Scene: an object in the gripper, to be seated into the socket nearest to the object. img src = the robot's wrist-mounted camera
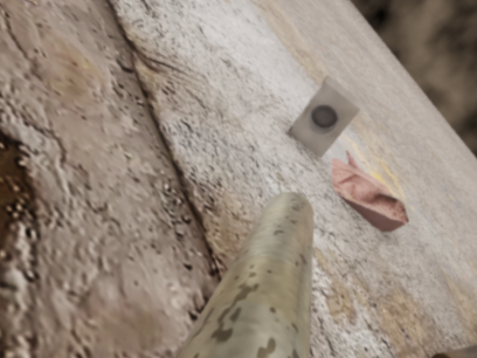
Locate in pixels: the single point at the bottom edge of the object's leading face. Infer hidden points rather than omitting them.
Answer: [287, 240]
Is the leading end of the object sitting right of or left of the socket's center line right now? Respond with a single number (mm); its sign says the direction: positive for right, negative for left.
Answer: 0.0
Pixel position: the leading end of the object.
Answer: [288, 216]
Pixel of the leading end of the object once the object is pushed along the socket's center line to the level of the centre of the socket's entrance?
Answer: [322, 119]
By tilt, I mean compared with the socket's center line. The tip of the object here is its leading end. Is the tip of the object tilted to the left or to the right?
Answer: The tip is tilted to the left.
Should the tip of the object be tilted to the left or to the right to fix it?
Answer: The tip should be tilted to the right.
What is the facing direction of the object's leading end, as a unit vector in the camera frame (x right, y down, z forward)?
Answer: [0.14, -0.31, 0.94]
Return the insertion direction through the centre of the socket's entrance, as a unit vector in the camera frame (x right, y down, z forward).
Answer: [0.22, -0.53, 0.82]
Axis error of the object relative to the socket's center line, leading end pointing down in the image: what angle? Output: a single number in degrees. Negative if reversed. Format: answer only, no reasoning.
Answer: +14.6
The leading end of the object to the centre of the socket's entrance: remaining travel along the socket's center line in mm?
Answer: Can't tell exactly from nearly end-on: probably 237 to 290 mm. A look from the side would settle it.
